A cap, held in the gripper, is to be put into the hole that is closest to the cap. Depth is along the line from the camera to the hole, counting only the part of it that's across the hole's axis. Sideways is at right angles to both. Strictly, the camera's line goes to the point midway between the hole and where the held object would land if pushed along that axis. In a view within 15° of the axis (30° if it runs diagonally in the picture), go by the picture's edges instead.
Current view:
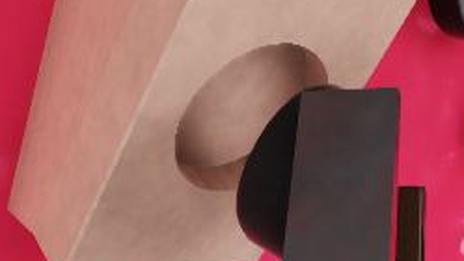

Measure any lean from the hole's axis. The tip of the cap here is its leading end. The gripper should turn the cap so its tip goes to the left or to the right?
So the tip goes to the right.
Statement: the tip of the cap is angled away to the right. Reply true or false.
false
